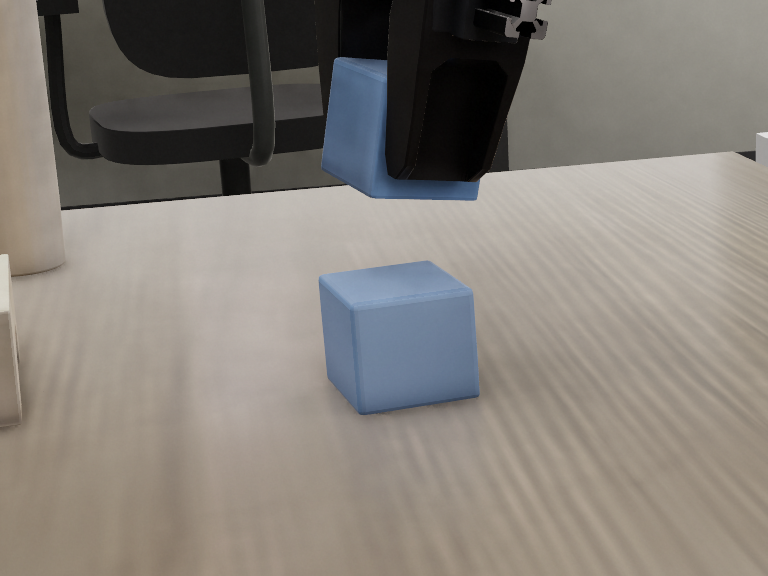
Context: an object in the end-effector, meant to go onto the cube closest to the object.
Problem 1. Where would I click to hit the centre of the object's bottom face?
(397, 184)
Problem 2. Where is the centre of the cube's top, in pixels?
(393, 280)
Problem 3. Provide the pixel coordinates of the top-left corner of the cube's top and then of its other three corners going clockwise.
(316, 273), (431, 258), (474, 287), (350, 304)
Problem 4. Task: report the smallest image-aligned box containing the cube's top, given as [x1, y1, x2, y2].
[316, 258, 474, 304]
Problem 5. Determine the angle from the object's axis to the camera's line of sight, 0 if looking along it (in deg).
78°
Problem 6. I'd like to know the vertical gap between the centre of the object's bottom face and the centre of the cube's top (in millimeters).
19.4 mm
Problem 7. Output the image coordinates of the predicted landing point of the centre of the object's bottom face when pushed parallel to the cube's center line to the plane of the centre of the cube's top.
(402, 263)
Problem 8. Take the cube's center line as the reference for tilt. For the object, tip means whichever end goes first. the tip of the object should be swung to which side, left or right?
right
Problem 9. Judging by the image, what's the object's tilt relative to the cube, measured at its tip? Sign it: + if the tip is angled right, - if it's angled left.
-11°
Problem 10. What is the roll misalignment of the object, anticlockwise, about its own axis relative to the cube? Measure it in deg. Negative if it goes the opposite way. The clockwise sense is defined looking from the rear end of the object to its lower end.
+9
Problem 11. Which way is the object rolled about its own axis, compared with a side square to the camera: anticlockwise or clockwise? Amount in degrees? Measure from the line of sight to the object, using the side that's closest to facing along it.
Anticlockwise, 28°
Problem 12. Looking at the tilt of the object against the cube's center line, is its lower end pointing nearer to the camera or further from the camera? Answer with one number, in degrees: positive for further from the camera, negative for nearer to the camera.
0
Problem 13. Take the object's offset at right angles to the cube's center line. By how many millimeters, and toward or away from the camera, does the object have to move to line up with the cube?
15.2 mm toward the camera.
